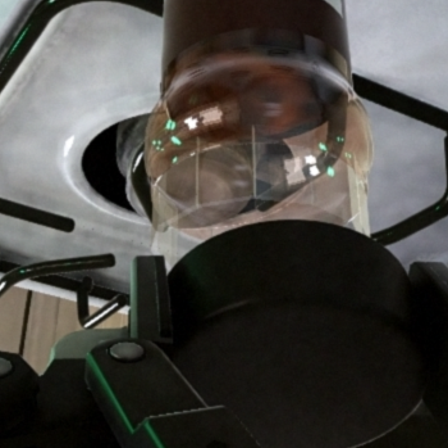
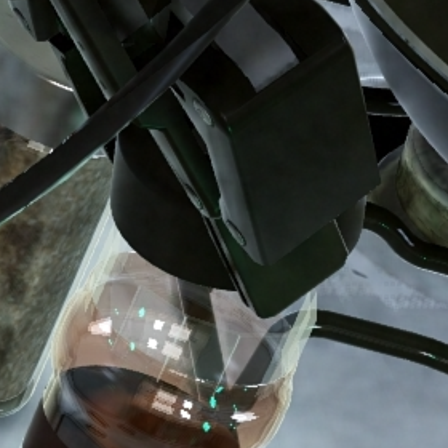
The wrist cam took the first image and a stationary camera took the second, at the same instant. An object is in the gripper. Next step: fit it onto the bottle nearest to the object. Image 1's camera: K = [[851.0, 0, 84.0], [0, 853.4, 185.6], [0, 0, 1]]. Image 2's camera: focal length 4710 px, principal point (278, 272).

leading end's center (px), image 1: (281, 309)
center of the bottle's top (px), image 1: (257, 248)
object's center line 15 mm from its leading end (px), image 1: (289, 370)
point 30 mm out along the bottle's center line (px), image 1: (261, 393)
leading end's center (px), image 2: (236, 208)
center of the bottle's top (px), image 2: (215, 271)
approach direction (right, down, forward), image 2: [-0.36, 0.80, 0.48]
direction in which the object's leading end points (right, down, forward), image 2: [-0.10, 0.75, 0.65]
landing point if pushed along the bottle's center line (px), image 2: (216, 255)
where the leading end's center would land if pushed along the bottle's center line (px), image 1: (279, 258)
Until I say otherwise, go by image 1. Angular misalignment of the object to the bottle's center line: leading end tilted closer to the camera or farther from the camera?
farther
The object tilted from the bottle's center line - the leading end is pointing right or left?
left
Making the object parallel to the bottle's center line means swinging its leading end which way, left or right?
right
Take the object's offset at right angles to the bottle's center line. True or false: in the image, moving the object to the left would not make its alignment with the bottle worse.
True
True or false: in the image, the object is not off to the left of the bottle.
True
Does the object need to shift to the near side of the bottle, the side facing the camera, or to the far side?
near
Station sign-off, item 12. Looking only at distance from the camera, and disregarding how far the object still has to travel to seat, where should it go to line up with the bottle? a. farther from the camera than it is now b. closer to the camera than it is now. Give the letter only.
b
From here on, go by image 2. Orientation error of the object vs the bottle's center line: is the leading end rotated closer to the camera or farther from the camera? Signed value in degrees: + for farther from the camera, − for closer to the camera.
13
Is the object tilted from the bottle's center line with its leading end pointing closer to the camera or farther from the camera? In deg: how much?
farther, 13°
